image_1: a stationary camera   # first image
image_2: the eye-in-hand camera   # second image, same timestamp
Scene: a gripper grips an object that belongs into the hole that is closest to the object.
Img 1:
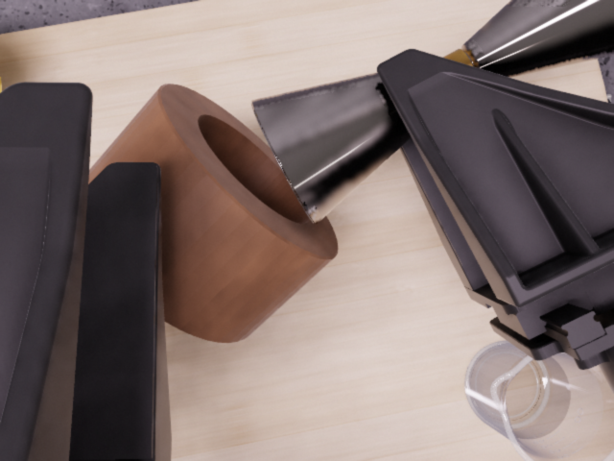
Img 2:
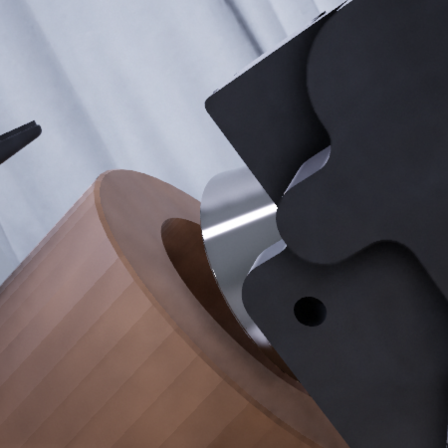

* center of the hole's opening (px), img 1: (256, 168)
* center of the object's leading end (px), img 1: (283, 163)
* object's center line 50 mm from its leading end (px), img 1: (419, 92)
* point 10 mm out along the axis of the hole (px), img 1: (276, 147)
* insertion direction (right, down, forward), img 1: [-0.70, 0.66, 0.27]
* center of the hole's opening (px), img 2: (260, 306)
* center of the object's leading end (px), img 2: (280, 277)
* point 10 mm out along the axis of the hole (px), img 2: (294, 270)
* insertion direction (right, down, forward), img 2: [-0.68, 0.73, 0.10]
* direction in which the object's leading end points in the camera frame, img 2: [-0.79, 0.51, 0.33]
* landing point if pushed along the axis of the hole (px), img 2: (249, 309)
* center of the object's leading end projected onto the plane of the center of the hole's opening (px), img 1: (265, 181)
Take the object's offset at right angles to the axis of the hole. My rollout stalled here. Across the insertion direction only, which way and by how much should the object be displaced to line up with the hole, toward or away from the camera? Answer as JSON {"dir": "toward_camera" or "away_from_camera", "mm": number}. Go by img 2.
{"dir": "away_from_camera", "mm": 6.3}
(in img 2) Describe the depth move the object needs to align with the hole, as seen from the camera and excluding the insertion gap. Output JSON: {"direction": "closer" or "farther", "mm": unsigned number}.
{"direction": "farther", "mm": 6.3}
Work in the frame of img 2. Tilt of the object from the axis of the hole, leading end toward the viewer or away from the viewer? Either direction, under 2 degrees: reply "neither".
away
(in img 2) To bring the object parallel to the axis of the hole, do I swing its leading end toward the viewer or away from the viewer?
toward
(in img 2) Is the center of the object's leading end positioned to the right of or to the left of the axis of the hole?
left
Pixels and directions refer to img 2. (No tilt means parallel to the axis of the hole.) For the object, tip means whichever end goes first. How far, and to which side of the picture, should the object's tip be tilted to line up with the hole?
14.3° to the right
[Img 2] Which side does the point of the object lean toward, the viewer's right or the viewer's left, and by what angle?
The viewer's left, 14.3°
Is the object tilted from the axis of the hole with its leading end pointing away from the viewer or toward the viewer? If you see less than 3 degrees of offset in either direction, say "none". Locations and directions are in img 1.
toward
